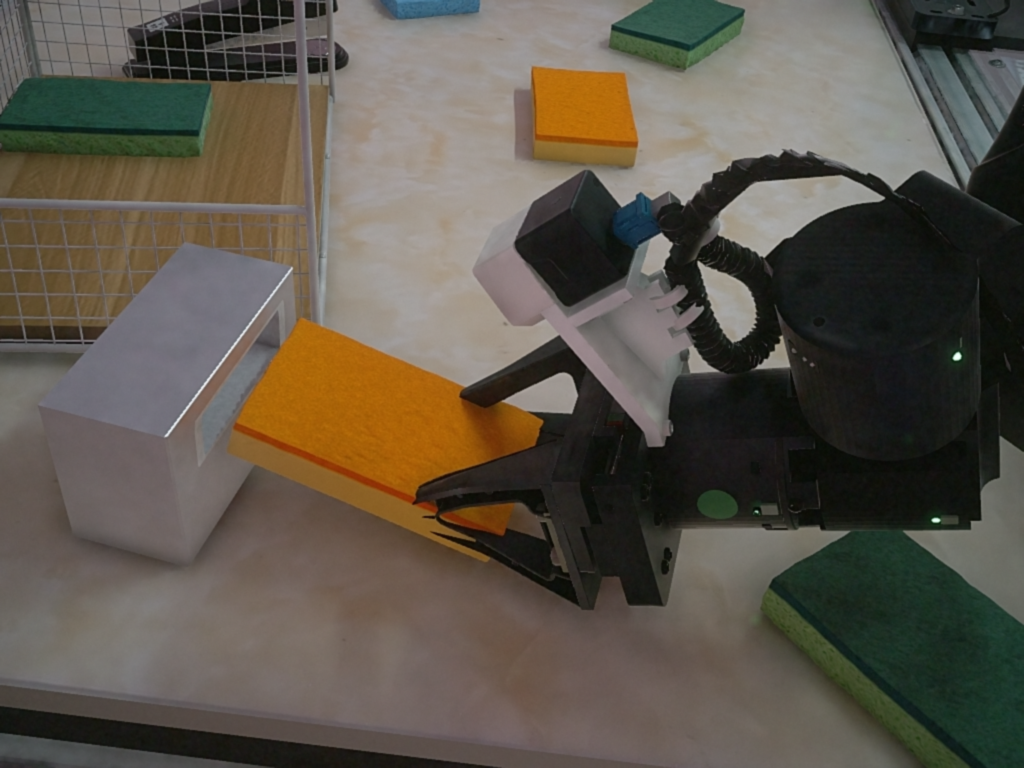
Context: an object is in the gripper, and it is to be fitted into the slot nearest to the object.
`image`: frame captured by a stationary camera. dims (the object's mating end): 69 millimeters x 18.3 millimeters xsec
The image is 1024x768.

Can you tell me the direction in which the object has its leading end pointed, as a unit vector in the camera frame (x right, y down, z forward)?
[-0.92, -0.39, -0.03]

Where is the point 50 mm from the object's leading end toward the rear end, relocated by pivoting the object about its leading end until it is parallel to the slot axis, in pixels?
(379, 410)

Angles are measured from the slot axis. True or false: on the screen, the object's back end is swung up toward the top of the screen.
False

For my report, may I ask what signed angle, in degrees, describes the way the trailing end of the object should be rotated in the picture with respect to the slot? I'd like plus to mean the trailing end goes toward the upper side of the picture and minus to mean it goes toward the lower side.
+9°

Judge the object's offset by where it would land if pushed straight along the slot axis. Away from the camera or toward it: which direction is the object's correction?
Toward the camera.

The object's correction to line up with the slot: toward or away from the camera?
Toward

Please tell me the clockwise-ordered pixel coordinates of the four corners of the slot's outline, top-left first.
(278, 309), (281, 346), (205, 455), (199, 416)

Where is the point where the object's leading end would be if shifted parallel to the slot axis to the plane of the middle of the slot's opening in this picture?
(248, 378)

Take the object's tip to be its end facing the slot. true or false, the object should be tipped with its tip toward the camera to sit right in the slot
false

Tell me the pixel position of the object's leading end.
(263, 381)

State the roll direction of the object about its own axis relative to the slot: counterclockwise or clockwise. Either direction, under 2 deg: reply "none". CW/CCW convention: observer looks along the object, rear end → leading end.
none

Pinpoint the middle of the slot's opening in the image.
(243, 379)

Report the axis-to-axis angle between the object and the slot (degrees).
15 deg
